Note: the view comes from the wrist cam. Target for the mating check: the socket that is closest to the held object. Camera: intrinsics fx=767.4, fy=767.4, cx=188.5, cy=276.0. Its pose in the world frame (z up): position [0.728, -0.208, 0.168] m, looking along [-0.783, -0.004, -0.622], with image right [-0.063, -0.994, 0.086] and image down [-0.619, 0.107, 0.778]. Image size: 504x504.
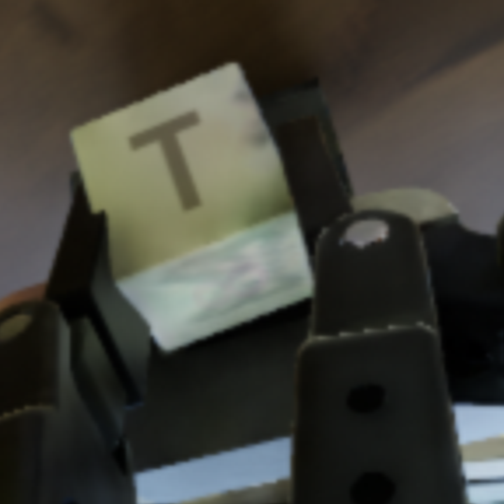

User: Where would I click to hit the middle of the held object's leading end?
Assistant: (217, 254)
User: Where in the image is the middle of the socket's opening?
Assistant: (230, 250)
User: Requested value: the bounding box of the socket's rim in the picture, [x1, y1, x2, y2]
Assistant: [137, 149, 341, 358]
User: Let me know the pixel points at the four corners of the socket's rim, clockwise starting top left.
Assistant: (137, 202), (298, 149), (341, 308), (160, 358)
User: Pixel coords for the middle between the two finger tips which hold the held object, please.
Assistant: (210, 199)
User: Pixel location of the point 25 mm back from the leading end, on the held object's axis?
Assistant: (183, 183)
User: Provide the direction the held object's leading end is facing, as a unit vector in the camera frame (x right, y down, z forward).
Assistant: [0.25, 0.43, 0.87]
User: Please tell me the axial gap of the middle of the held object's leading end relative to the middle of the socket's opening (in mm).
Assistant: 5.9 mm
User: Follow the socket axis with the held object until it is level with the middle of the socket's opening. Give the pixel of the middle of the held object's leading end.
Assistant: (226, 267)
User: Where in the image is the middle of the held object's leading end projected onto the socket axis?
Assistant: (222, 237)
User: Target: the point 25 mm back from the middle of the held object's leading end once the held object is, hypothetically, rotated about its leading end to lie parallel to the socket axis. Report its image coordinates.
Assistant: (170, 189)
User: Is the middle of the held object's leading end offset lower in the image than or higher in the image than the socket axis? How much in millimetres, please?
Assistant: Lower, 3.4 mm
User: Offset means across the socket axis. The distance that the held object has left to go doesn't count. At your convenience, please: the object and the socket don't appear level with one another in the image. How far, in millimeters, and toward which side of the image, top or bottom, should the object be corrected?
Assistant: Toward the top, 3.4 mm
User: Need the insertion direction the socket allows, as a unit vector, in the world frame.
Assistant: [-0.94, -0.29, -0.21]
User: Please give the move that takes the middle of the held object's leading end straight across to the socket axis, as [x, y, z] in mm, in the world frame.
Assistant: [1.1, -1.3, -3.1]
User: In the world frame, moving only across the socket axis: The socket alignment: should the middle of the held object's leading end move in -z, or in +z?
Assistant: -z
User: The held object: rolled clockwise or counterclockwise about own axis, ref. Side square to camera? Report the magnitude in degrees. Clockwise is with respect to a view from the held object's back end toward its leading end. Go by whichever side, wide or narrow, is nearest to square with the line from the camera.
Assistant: Clockwise, 4°
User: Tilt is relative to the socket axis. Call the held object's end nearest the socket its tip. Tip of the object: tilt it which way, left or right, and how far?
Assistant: 5° to the right
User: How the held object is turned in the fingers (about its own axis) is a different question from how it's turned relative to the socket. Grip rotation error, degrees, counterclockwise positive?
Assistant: +9°
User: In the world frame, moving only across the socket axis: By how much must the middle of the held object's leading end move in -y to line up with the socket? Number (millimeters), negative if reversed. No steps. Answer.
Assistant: 1.3
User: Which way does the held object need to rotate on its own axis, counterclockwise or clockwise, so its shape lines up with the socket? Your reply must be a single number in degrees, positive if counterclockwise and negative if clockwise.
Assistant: -8
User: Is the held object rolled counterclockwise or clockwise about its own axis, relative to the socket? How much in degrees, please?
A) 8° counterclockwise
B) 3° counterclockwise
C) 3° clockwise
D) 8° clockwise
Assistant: A
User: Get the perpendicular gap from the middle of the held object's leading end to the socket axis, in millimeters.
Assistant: 3.5 mm
